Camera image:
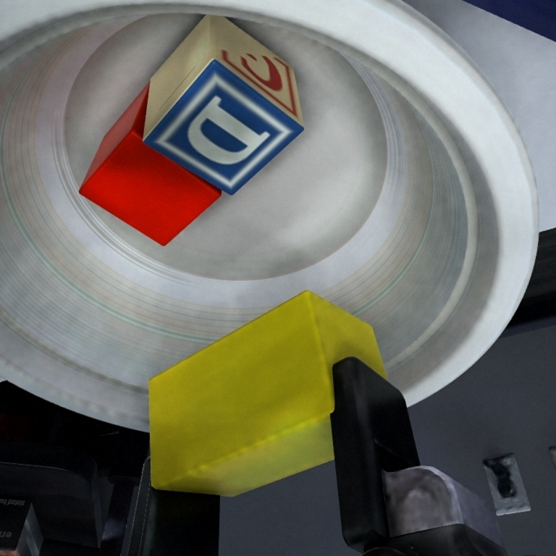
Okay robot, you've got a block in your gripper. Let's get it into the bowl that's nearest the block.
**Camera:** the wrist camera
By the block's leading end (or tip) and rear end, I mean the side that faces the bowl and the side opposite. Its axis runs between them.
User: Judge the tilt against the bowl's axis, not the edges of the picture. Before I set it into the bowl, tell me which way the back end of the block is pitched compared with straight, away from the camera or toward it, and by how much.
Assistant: Away from the camera by 8°
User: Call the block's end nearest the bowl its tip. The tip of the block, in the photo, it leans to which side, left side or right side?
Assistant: left
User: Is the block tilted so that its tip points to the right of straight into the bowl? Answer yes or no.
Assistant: no
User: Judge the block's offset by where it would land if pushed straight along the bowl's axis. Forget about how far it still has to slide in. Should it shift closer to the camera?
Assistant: Yes
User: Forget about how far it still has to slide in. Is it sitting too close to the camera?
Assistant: No
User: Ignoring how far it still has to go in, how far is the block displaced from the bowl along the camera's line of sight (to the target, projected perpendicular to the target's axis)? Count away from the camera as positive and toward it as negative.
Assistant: +13.1 mm
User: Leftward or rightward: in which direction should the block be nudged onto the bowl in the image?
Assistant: Leftward
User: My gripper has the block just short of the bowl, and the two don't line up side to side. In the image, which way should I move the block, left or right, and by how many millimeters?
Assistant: Left, 14.3 mm
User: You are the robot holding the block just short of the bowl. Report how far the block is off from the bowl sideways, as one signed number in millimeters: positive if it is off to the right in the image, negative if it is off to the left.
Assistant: +14.3 mm
